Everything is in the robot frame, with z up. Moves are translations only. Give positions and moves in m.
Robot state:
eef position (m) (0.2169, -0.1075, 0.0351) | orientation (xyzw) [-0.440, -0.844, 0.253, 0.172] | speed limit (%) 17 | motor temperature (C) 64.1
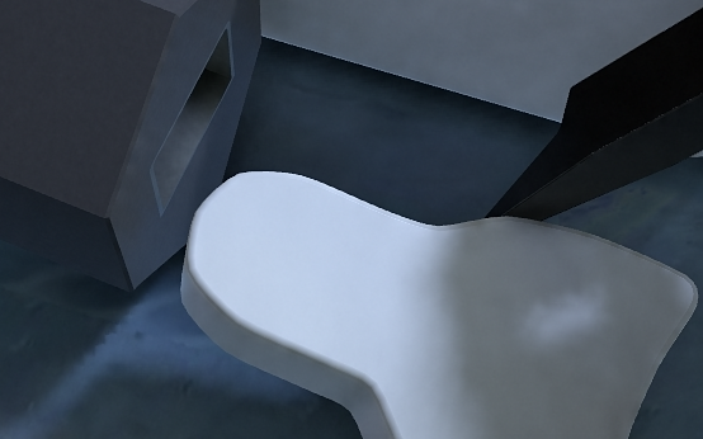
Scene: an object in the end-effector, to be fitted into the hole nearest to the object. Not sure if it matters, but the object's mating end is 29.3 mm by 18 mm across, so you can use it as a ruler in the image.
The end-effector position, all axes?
(0.2169, -0.1075, 0.0351)
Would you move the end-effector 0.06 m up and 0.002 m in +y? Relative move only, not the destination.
(0.0000, 0.0020, 0.0600)
